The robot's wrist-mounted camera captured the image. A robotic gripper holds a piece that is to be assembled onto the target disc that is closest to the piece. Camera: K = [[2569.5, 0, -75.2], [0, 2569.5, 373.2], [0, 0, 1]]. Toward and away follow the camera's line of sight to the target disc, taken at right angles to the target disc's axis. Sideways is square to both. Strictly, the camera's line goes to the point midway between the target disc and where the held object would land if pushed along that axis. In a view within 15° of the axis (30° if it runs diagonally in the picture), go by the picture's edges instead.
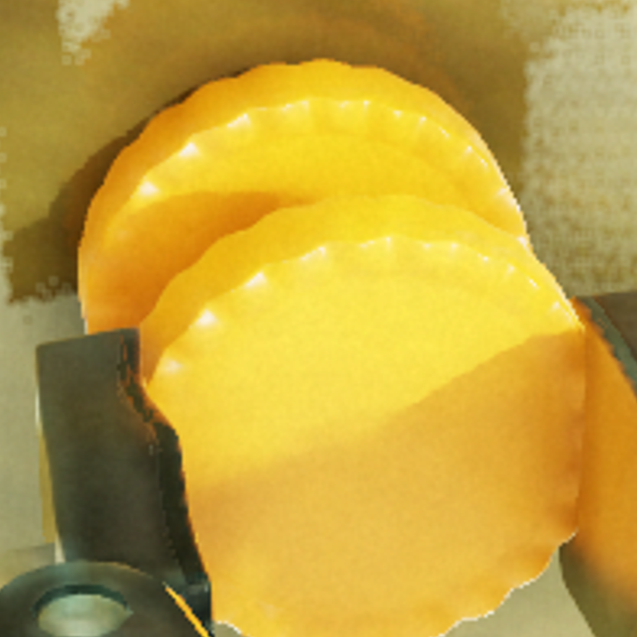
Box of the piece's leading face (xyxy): [113, 191, 582, 598]
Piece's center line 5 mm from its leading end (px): (362, 442)
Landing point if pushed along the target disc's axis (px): (319, 322)

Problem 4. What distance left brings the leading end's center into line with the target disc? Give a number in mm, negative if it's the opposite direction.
0

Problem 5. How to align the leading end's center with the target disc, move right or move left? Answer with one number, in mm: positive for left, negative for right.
0
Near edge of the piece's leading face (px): (279, 207)
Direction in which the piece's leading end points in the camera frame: [-0.05, -0.49, 0.87]

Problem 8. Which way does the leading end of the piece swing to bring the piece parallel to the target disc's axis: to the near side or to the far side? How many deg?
Near side, 1°
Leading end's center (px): (347, 404)
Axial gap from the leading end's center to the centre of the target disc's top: 11 mm
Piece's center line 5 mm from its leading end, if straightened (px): (361, 443)

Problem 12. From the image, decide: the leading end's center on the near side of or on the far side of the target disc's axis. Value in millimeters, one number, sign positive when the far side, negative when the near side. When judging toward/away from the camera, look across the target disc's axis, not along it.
2

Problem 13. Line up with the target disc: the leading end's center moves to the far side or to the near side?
Near side
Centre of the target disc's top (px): (310, 304)
